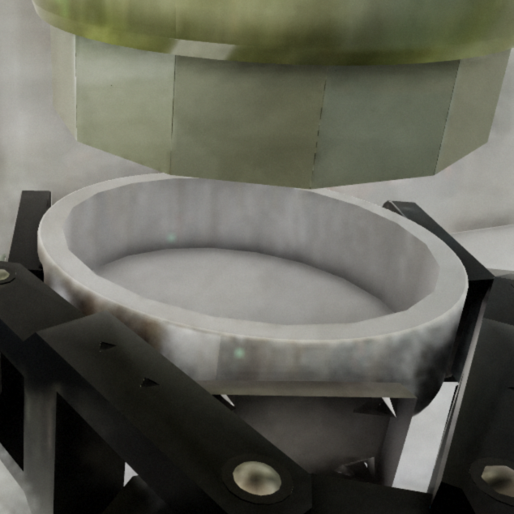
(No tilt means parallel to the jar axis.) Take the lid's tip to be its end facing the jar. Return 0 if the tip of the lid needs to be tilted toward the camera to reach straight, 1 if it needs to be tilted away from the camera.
0
